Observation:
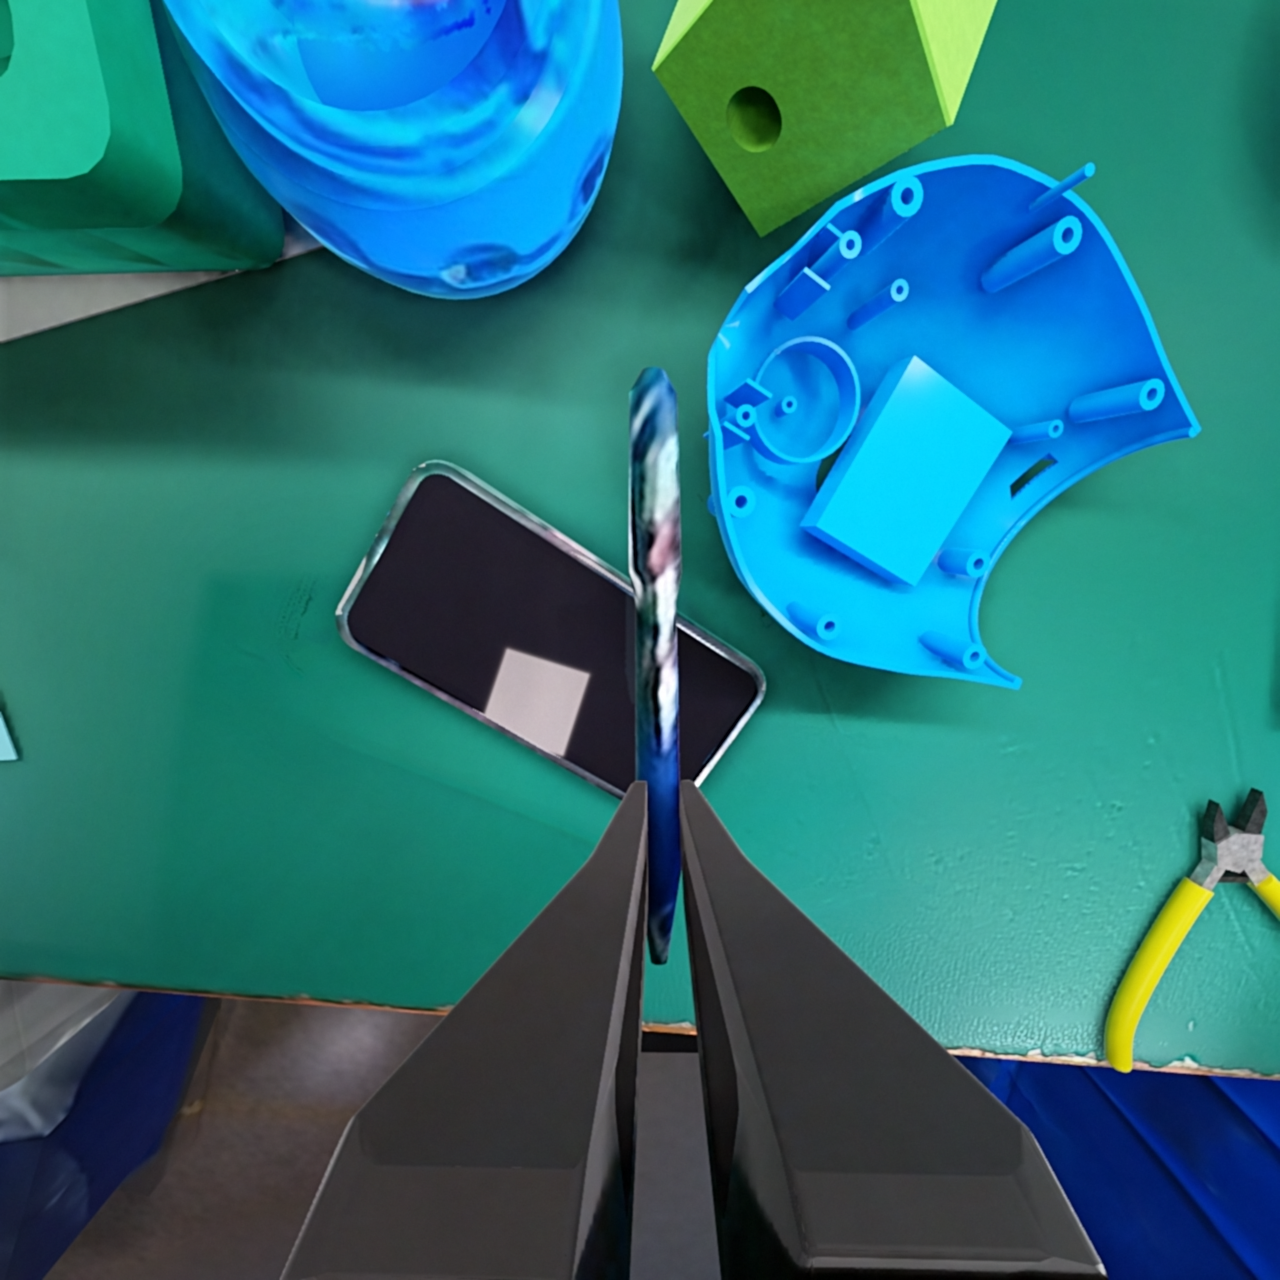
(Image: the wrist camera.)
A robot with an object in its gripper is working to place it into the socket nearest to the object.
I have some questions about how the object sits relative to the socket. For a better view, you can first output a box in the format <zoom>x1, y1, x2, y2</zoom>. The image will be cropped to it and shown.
<zoom>300, 0, 1080, 780</zoom>
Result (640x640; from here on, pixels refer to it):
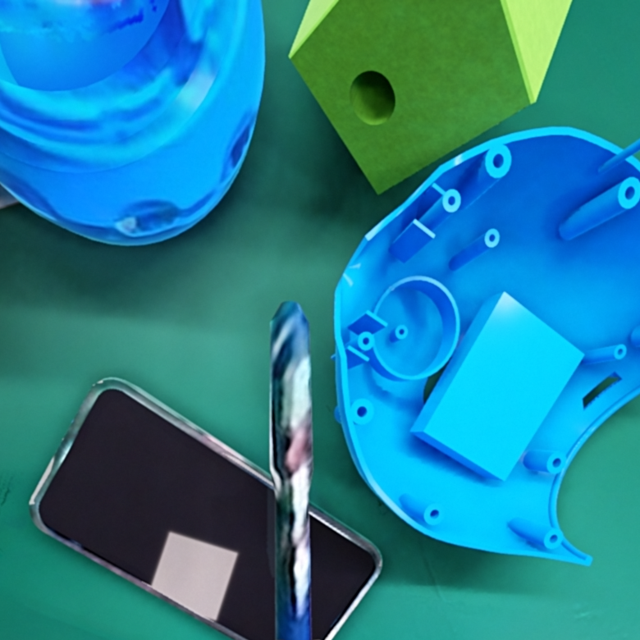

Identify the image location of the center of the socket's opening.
[372, 99]

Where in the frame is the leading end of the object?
[289, 305]

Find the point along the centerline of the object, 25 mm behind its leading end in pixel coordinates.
[290, 385]

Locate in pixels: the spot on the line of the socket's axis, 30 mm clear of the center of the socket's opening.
[340, 183]

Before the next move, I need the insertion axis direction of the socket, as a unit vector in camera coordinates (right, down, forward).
[0.35, -0.94, 0.04]

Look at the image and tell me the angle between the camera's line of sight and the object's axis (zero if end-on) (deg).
58

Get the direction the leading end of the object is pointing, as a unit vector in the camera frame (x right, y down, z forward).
[-0.01, -1.00, 0.04]

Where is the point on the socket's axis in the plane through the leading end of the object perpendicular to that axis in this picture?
[292, 311]

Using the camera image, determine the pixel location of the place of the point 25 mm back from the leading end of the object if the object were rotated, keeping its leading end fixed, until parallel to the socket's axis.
[261, 380]

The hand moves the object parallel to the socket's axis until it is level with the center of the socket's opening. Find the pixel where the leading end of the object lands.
[371, 89]

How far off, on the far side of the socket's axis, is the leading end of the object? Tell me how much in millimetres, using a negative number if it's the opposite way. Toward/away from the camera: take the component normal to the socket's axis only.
-2.2

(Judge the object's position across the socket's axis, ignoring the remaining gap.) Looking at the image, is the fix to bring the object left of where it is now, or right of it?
The fix is to bring it right.

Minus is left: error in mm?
-1.3 mm
